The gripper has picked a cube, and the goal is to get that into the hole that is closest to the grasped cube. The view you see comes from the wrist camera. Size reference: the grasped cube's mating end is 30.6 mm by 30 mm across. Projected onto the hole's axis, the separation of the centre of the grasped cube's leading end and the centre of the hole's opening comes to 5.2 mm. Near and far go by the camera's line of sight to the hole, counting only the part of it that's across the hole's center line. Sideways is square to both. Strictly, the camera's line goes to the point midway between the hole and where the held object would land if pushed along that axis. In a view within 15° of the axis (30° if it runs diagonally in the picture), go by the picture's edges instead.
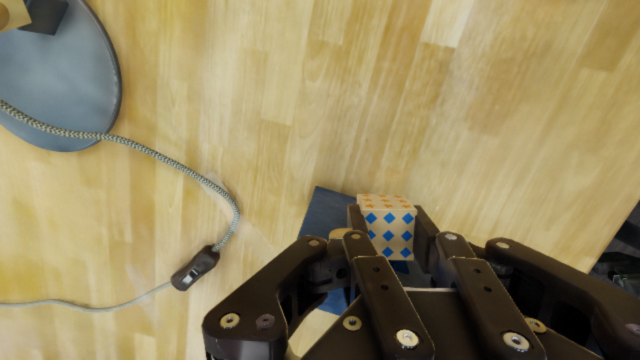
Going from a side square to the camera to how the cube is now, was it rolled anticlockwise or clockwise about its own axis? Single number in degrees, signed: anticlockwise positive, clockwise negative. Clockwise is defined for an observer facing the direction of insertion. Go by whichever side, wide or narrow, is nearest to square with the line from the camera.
12

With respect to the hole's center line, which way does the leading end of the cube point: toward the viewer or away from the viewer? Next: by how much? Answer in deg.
3° toward

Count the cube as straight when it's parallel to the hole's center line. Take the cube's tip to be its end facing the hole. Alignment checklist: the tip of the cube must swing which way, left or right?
left

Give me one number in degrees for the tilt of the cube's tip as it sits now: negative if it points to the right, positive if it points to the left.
-16°

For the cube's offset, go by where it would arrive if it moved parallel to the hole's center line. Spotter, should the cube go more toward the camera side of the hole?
No
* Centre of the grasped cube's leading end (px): [381, 249]
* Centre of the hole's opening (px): [380, 251]
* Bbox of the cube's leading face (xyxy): [354, 238, 413, 262]
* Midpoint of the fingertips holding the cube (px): [383, 219]
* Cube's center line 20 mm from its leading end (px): [384, 218]
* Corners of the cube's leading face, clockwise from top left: [354, 238], [400, 239], [413, 262], [359, 260]
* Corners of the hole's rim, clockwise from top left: [355, 231], [401, 244], [410, 275], [355, 258]
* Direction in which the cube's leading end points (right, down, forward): [-0.03, 0.98, 0.22]
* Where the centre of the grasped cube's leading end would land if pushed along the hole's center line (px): [378, 256]
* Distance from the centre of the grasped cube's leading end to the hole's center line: 6.3 mm
